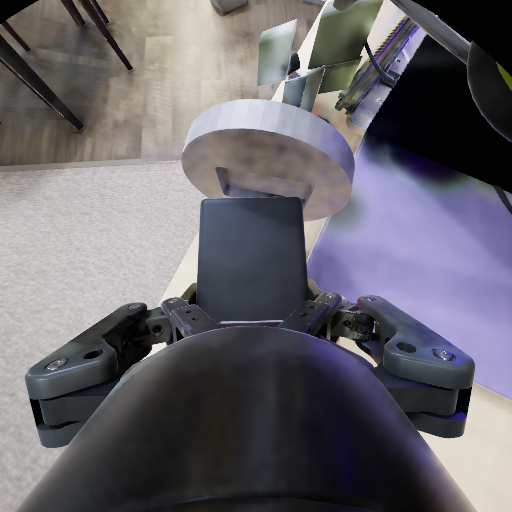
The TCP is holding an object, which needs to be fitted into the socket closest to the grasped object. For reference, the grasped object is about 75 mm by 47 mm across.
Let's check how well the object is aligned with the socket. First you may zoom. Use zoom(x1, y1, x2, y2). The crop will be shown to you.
zoom(110, 100, 380, 370)
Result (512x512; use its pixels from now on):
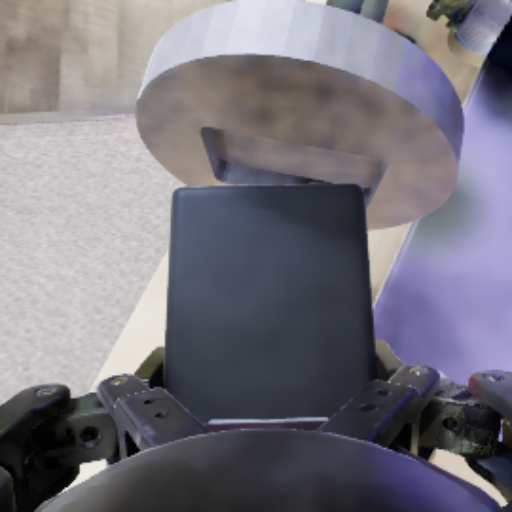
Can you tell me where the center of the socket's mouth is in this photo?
(291, 172)
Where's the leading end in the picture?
(269, 206)
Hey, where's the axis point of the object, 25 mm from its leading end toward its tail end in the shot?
(269, 261)
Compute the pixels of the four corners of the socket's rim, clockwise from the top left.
(197, 124), (390, 161), (366, 210), (215, 181)
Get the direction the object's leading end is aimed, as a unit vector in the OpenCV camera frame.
[-0.02, -0.97, 0.23]
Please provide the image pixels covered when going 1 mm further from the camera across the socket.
1.1
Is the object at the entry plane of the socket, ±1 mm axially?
no
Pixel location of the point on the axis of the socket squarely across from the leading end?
(282, 211)
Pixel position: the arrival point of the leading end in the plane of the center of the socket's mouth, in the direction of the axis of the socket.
(278, 167)
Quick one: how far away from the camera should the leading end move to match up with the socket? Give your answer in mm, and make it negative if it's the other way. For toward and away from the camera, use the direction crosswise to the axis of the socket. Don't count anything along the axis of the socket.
2.0
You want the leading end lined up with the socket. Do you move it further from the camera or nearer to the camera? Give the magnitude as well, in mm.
further, 2.0 mm
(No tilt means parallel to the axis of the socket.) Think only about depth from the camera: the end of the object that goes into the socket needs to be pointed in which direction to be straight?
Toward the camera
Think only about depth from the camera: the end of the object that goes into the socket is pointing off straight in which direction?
Away from the camera
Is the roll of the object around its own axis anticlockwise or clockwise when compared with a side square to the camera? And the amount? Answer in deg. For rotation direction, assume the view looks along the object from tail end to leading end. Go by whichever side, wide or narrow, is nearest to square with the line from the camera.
anticlockwise, 1.3°
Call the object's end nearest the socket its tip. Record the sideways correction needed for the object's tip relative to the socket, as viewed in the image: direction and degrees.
Right, 12.6°
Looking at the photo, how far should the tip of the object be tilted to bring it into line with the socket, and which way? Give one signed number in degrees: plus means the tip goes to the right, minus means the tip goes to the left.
12.6°
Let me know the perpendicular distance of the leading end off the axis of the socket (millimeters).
6.6 mm
